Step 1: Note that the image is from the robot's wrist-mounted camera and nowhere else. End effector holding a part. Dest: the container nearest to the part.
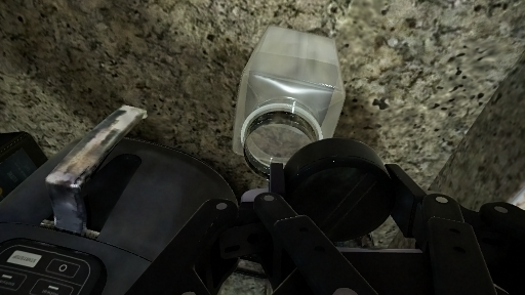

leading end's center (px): (331, 180)
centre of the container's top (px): (278, 154)
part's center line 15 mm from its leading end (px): (336, 199)
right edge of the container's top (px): (317, 156)
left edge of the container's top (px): (241, 152)
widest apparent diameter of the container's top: 77 px
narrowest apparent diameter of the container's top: 61 px
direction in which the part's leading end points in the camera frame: [0.04, -0.54, 0.84]
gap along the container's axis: 28.0 mm
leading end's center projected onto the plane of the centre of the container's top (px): (330, 150)
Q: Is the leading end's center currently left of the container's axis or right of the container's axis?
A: right
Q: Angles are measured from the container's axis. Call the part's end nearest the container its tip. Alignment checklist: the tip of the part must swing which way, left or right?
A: right
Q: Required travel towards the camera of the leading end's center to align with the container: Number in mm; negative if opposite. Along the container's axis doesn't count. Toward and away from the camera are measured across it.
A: -5.7
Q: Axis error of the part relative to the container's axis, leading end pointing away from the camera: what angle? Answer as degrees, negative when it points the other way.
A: 2
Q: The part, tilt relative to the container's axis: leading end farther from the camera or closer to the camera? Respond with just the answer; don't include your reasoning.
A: farther
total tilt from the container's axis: 7°
